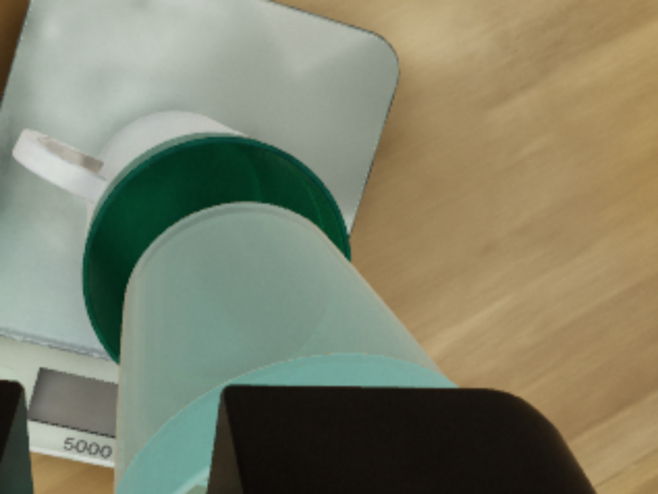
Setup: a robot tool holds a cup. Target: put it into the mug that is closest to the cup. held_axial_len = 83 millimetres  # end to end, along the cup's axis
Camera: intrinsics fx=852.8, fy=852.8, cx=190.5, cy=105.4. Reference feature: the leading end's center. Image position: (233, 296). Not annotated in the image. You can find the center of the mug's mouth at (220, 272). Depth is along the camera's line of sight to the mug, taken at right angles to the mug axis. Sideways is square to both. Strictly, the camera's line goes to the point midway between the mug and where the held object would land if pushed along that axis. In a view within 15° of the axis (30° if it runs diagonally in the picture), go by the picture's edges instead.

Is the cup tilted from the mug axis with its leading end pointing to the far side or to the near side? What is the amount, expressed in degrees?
Near side, 15 deg
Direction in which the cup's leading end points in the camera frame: [-0.16, -0.38, 0.91]
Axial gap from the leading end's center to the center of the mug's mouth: 19 mm
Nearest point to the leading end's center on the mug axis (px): (234, 295)
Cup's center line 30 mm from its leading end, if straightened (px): (261, 341)
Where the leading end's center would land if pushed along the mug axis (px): (219, 273)
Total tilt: 16 deg
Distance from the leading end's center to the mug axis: 0 mm
